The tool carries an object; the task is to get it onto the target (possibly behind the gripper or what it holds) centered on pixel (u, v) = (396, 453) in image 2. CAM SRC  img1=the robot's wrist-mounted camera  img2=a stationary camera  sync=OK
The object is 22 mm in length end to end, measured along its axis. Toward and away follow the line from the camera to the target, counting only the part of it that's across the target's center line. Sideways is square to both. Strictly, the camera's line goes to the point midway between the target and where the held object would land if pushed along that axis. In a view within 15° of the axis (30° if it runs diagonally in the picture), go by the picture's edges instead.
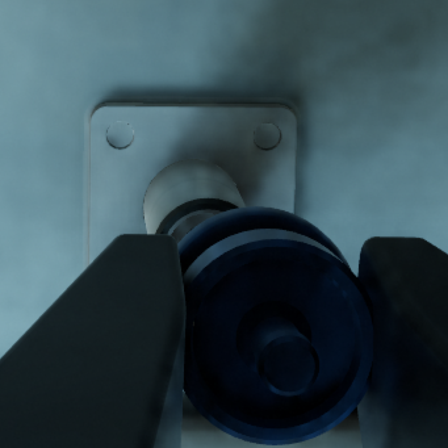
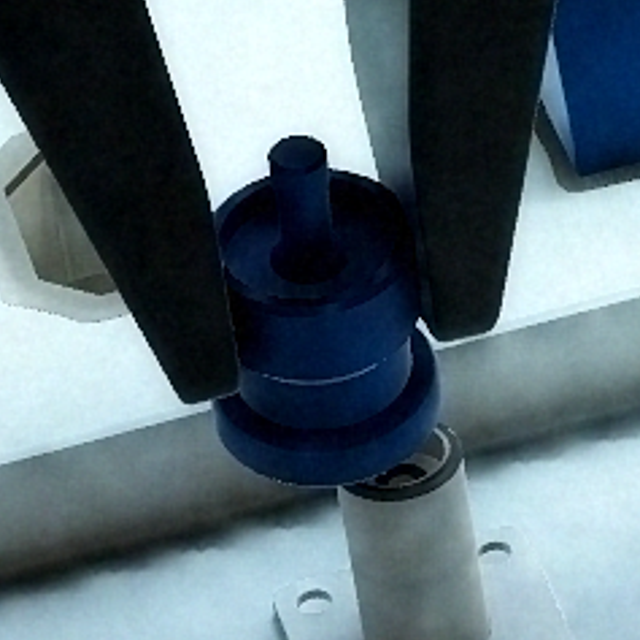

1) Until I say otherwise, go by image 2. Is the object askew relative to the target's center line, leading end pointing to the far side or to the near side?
far side
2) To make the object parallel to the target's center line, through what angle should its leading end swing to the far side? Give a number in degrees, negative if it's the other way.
-7
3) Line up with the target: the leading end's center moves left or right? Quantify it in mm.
right, 4 mm
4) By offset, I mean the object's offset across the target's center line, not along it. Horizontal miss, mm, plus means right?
-4 mm
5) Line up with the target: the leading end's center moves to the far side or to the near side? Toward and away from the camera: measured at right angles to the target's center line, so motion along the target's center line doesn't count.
near side
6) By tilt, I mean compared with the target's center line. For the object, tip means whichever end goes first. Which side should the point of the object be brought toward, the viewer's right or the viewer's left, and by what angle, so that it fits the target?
The viewer's right, 2°
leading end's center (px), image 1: (254, 304)
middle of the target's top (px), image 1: (207, 253)
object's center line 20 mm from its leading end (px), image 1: (285, 358)
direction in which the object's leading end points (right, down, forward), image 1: [-0.01, -0.05, 1.00]
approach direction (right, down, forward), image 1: [-0.03, -0.18, 0.98]
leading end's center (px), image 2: (328, 410)
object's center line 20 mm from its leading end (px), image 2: (300, 179)
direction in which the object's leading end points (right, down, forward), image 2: [0.03, 0.66, 0.75]
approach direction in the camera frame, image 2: [0.09, 0.74, 0.67]
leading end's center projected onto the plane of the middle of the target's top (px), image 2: (333, 437)
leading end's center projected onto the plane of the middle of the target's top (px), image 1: (251, 295)
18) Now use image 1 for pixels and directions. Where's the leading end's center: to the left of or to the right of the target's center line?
right
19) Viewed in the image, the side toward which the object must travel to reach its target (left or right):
Left
